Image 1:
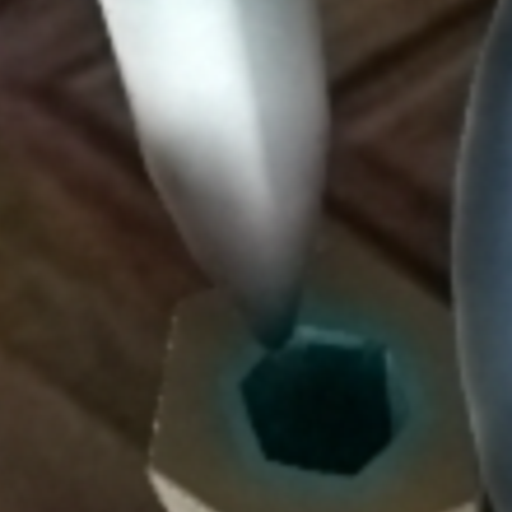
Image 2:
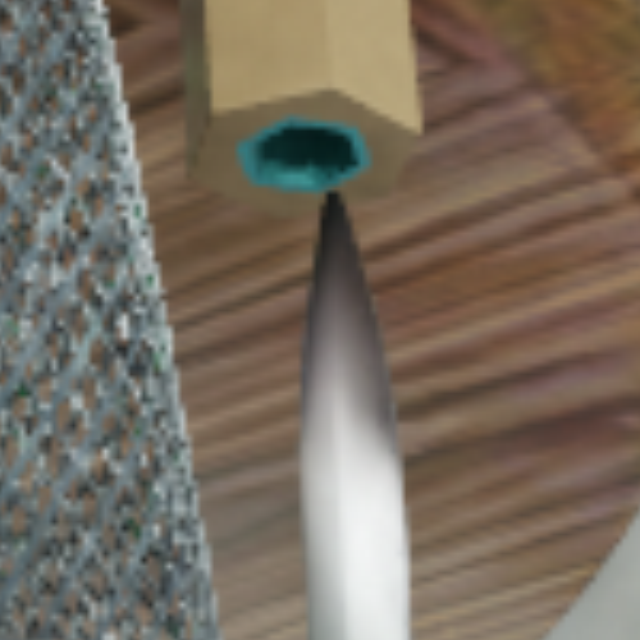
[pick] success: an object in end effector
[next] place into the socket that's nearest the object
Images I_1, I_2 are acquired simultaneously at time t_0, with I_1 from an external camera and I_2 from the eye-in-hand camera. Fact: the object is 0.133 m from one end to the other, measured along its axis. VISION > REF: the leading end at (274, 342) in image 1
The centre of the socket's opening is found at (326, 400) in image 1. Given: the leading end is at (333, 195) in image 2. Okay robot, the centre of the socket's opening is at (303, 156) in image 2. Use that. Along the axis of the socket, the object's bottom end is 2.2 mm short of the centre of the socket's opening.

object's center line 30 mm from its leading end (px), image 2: (354, 523)

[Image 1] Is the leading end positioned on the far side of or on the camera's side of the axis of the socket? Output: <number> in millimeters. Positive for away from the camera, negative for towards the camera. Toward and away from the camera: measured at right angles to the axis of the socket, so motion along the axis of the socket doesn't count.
3.1

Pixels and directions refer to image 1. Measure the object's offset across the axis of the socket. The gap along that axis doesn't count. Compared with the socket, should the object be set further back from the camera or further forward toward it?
Further forward

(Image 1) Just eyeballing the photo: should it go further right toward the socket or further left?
It should go further right.

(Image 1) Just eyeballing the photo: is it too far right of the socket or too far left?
It's too far left.

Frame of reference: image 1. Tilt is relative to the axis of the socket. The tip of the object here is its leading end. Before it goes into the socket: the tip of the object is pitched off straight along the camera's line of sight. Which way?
Toward the lens

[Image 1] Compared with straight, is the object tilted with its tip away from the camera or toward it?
It's tilted with its tip toward the camera.
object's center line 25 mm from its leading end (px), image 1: (223, 81)
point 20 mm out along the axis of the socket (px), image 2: (318, 358)
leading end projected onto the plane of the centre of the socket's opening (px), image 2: (331, 173)
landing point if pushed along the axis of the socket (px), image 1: (277, 357)
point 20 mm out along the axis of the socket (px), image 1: (301, 257)

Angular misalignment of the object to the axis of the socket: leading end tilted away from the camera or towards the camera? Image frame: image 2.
towards

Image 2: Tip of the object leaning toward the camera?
Yes

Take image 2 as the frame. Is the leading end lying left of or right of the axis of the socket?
right

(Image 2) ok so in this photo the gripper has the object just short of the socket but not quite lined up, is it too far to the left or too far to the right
too far to the right
